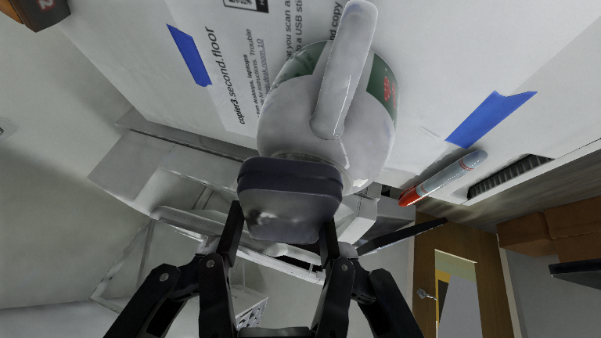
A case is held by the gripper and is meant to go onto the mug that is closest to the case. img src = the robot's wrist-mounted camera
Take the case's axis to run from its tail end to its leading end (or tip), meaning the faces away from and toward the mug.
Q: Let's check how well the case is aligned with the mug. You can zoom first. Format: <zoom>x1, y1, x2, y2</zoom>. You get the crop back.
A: <zoom>190, 60, 410, 280</zoom>
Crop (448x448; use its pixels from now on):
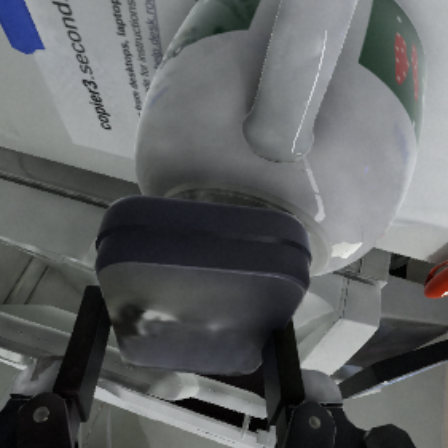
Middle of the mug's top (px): [240, 241]
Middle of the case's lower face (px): [200, 281]
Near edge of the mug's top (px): [259, 196]
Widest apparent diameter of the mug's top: 177 px
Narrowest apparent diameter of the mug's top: 81 px
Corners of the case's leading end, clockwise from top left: [101, 187], [320, 208], [254, 332], [128, 324]
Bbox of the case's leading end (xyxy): [101, 187, 320, 332]
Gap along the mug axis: 19.0 mm
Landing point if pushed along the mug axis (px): [216, 238]

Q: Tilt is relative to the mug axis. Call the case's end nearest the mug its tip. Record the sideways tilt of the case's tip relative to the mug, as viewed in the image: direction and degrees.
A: Left, 15.3°

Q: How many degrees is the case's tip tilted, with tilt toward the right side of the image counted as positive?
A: -15.3°

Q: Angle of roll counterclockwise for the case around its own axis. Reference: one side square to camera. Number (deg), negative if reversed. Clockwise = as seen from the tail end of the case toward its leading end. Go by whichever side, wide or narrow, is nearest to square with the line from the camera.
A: -2.7

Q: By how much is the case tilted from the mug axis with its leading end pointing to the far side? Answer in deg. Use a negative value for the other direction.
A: 8.8

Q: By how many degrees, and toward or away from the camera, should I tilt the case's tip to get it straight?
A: 8.8 degrees, toward the camera.

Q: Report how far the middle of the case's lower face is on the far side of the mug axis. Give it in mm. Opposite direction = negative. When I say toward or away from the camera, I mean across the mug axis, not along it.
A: 4.3

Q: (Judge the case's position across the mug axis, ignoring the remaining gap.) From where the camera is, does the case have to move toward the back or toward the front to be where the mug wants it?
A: front
